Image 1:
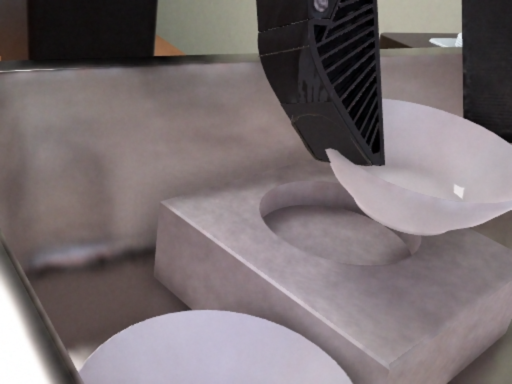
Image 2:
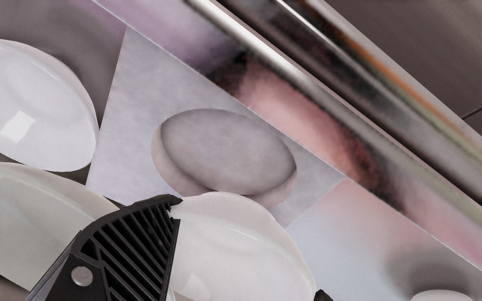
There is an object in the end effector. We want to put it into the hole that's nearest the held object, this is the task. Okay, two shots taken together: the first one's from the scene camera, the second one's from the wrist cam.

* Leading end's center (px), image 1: (403, 204)
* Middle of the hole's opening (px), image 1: (339, 218)
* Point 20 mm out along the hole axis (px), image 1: (352, 167)
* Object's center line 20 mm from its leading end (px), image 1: (421, 154)
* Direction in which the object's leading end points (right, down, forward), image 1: [-0.17, 0.84, 0.52]
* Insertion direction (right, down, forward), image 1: [-0.14, 0.88, 0.45]
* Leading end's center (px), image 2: (234, 219)
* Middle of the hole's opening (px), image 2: (222, 168)
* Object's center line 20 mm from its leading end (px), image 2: (218, 264)
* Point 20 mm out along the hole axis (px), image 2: (208, 209)
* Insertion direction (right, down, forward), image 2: [0.20, -0.69, 0.70]
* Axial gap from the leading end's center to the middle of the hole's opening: 0.9 cm
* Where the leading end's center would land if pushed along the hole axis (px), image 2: (238, 201)
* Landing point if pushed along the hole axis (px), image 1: (397, 226)
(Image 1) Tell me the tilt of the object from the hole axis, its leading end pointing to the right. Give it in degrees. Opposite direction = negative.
-3
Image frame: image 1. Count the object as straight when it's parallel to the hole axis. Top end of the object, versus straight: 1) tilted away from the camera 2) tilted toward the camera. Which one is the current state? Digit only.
2
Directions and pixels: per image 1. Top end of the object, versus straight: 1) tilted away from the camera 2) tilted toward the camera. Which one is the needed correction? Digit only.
1
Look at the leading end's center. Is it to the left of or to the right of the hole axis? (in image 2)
Right
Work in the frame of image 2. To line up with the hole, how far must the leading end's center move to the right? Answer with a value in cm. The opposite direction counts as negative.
-1.0
